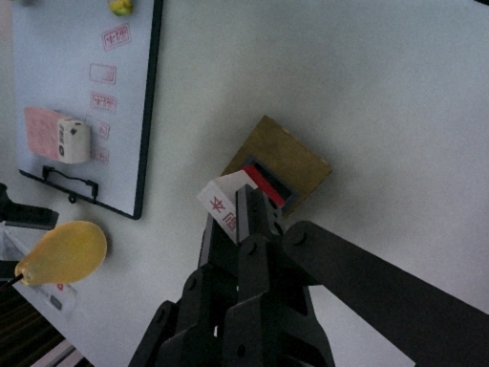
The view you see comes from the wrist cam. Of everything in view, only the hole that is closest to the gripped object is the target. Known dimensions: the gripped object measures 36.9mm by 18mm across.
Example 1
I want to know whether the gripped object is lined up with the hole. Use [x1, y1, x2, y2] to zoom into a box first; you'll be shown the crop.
[210, 140, 340, 270]
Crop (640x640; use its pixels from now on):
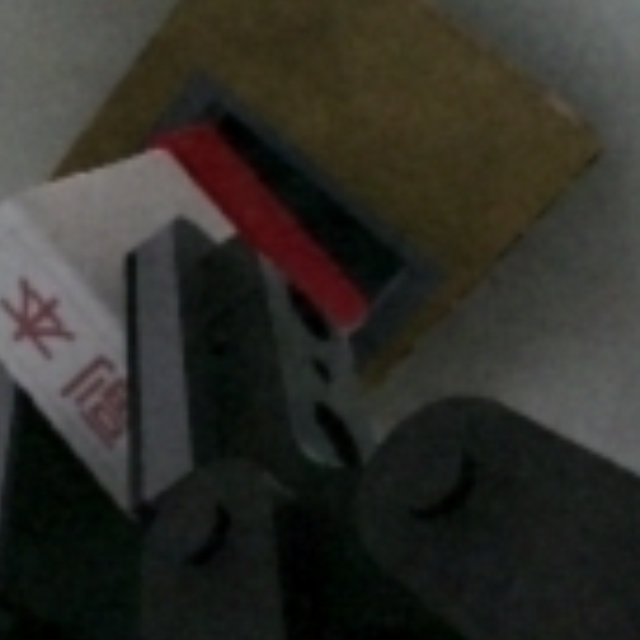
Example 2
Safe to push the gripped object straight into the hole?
Not yet. Turn the gripped object 8° counterclockwise, as seen from its back end. Then push it straight in.
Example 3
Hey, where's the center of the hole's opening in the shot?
[267, 233]
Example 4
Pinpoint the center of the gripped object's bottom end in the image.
[247, 249]
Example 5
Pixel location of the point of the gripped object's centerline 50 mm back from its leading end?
[123, 327]
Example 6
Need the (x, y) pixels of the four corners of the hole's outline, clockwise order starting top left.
[212, 97], [414, 267], [320, 368], [131, 202]
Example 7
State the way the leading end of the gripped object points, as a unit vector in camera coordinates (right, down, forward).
[0.34, -0.14, 0.93]
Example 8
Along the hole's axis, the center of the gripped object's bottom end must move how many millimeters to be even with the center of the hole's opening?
Hard to tell from this far: probably 9 to 27 mm. A closer look would settle it.
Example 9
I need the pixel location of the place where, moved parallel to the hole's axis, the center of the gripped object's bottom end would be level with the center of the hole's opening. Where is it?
[265, 235]
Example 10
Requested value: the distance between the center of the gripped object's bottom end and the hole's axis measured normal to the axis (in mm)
0.4 mm
